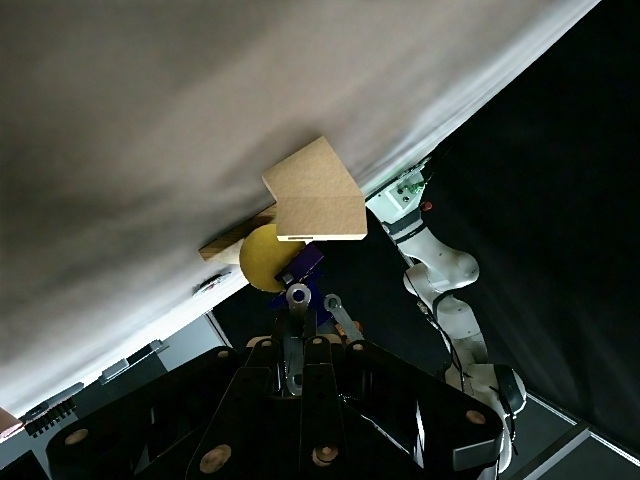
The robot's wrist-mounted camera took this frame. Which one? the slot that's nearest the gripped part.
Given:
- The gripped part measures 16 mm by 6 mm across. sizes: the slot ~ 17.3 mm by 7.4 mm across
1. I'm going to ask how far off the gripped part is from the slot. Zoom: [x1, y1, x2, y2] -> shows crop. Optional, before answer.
[220, 190, 410, 380]
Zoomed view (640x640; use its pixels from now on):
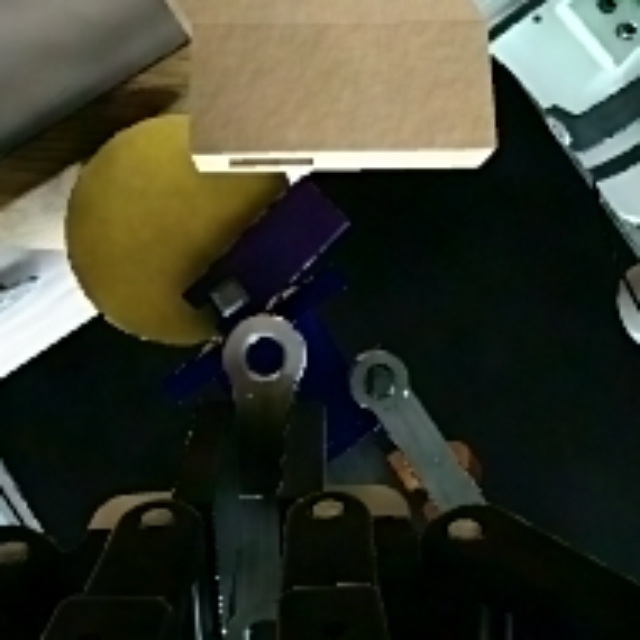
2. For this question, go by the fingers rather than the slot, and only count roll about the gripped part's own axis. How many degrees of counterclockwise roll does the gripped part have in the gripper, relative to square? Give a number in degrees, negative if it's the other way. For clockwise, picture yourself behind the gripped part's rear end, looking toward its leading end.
2
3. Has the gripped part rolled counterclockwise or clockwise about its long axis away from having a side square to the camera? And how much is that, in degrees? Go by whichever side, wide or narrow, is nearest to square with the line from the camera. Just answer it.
5° counterclockwise
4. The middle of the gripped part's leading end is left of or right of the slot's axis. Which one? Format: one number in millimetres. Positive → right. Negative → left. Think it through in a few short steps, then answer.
Leading end at (264, 315), slot at (270, 162)
Gap along the axis ≈ 30.3 mm
Pushed straight in, it lands at (263, 167)
Its miss has a component of 7.5 px left
Scale that way ≈ 4.9 px/mm
Offset = 7.5 / 4.9 = 1.5 mm
Answer: -1.5
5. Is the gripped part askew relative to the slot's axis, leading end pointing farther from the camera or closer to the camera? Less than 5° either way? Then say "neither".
neither
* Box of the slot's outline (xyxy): [226, 157, 313, 167]
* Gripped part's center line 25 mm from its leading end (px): (266, 446)
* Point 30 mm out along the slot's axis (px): (272, 312)
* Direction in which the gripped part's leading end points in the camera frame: [-0.03, -0.98, 0.20]
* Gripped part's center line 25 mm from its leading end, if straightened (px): (266, 446)
